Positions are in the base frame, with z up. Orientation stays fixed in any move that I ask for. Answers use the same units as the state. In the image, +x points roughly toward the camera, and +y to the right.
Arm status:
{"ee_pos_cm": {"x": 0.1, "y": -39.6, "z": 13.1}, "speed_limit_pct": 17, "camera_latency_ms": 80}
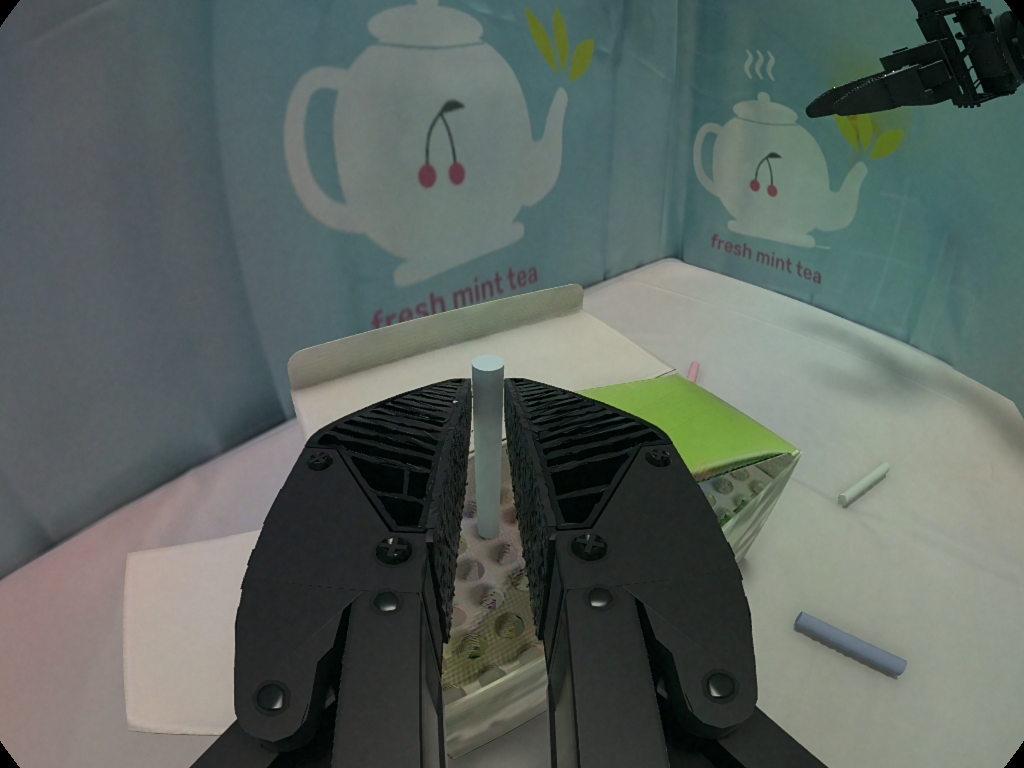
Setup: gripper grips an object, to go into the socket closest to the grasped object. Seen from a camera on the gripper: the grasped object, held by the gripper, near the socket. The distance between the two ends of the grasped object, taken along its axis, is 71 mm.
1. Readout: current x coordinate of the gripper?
0.1
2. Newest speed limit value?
17%
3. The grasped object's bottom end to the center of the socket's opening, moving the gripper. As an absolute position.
{"x": 0.1, "y": -39.6, "z": 13.0}
